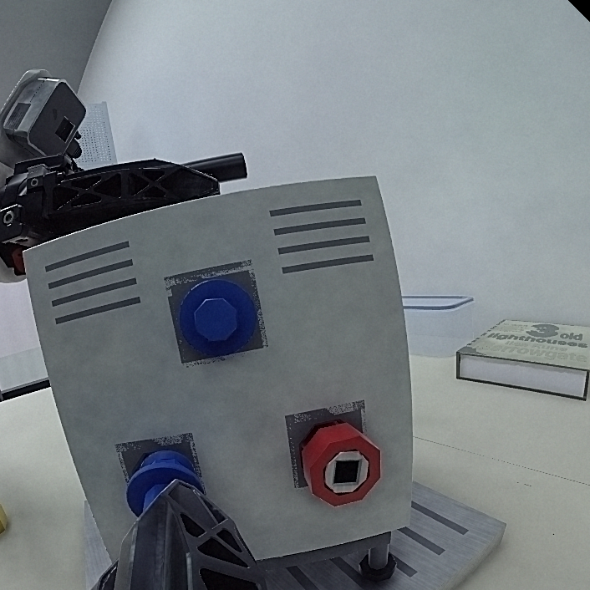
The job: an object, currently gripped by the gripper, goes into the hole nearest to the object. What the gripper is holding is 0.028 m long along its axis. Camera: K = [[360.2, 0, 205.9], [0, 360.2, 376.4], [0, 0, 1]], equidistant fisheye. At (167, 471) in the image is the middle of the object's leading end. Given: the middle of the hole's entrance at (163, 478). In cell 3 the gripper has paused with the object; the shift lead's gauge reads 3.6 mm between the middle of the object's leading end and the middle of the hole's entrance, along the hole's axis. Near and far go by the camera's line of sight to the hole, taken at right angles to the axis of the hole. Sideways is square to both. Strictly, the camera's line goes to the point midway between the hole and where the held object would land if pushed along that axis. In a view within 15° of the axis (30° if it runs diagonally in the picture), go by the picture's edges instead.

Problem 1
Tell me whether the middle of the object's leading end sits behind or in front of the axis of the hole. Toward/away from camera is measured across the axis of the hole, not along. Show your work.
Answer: Leading end at (167, 471), hole at (163, 478)
Gap along the axis ≈ 3.6 mm
Pushed straight in, it lands at (169, 466)
Its miss has a component of 13.1 px toward the viewer
Scale that way ≈ 2.55 px/mm
Offset = 13.1 / 2.55 = 5.1 mm
So: In front
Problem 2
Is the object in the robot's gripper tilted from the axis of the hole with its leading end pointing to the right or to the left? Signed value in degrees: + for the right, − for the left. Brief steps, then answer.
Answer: Leading end at (167, 471)
10 mm back along its center line: (166, 488)
If it were straight, that would be at (162, 485)
The difference has a component of 4.7 px to the right
At about 3.3 px/mm, that's 4.7 / 3.3 = 1.4 mm
Its rear end leans asin(1.4 / 10) = 8° that way, so its leading end points to the left
So: -8
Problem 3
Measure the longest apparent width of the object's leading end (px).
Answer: 52 px
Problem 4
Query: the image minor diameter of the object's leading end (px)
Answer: 43 px
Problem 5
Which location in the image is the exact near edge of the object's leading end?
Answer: (176, 449)
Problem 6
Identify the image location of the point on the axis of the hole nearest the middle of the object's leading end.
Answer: (161, 482)
